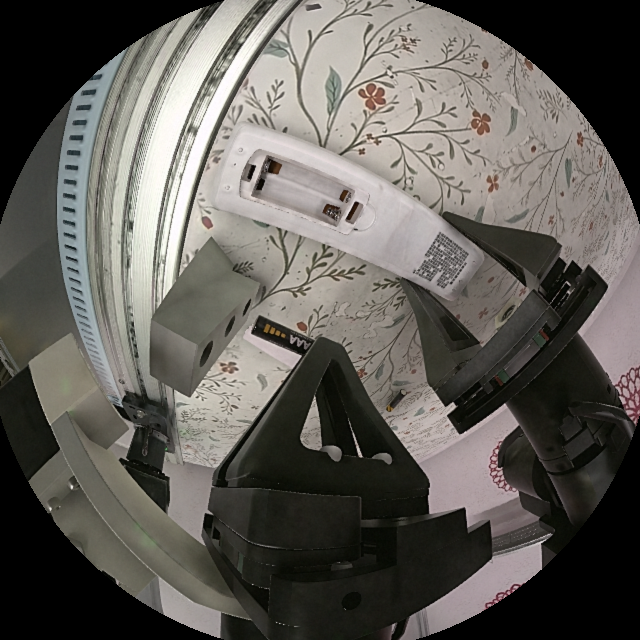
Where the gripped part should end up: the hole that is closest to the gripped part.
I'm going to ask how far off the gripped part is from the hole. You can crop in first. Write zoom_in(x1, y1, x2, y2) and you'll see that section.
zoom_in(200, 250, 330, 380)
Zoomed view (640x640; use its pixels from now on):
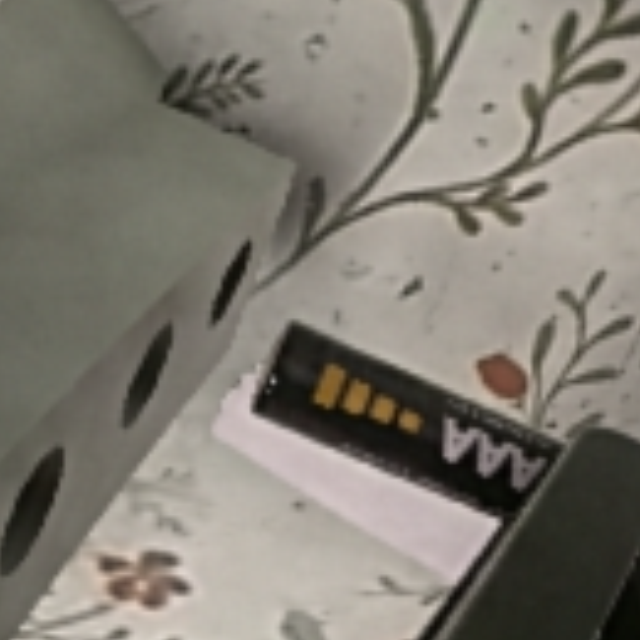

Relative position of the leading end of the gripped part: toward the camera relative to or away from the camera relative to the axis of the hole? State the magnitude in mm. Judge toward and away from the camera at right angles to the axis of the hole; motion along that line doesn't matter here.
Unclear from this view: probably between 8.0 mm toward and 2.0 mm away. A closer look or another angle would help.

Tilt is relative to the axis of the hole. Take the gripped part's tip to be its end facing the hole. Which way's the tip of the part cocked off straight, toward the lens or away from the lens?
Toward
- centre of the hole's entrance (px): (147, 376)
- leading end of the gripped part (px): (266, 363)
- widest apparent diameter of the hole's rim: 118 px
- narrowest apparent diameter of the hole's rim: 24 px
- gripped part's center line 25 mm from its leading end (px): (490, 462)
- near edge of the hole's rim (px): (135, 372)
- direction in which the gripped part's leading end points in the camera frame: [-0.85, -0.41, -0.32]
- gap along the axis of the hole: 10.2 mm
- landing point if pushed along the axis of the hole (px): (174, 320)
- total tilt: 11 degrees
